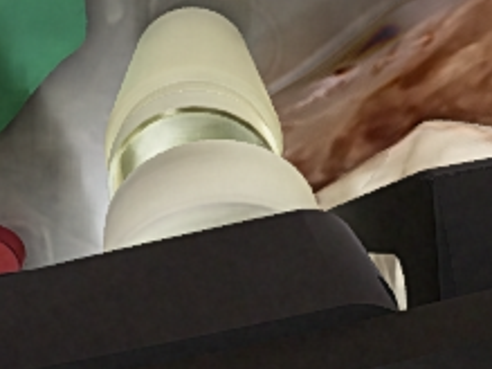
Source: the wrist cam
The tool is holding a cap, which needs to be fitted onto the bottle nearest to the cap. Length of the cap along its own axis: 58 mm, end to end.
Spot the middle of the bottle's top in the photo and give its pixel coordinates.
(194, 189)

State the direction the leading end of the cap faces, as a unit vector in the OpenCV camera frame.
[-0.14, -0.67, 0.73]

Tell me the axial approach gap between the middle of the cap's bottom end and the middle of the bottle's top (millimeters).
20.9 mm

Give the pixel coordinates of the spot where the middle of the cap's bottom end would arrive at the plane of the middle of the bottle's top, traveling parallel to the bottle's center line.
(209, 195)

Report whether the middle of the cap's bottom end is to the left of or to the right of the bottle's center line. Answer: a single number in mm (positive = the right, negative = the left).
4.0

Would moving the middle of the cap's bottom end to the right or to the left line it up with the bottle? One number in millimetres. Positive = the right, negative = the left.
-4.0

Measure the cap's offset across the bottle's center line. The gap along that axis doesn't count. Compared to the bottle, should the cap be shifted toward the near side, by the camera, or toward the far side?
Toward the near side, 2.0 mm.

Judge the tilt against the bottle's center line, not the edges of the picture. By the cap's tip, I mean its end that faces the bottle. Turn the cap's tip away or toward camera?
away

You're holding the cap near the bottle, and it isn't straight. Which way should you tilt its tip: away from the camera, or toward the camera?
away

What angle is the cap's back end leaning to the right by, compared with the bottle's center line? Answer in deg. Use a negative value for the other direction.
2
